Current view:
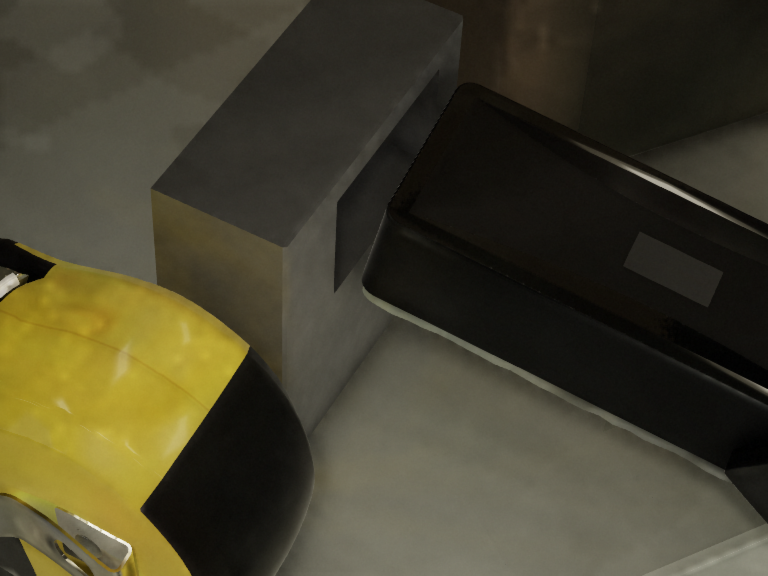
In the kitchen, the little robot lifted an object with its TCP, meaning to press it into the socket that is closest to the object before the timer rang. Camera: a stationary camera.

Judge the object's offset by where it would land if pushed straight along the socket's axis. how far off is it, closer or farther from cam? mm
closer, 3.5 mm
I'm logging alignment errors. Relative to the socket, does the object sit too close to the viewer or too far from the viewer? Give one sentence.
It sits too close to the viewer.
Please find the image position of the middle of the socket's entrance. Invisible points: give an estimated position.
(386, 181)
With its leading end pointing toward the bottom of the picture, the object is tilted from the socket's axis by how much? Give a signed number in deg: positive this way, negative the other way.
-3
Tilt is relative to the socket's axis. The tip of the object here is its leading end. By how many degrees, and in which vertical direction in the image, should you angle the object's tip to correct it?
3° down
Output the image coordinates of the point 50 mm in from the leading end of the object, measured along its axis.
(607, 283)
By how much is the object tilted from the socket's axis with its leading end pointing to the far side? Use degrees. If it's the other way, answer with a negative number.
-11
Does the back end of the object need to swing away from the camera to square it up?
No
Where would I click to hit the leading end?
(407, 184)
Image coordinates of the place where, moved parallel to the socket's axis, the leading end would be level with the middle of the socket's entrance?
(384, 174)
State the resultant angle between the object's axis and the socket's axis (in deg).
12 degrees
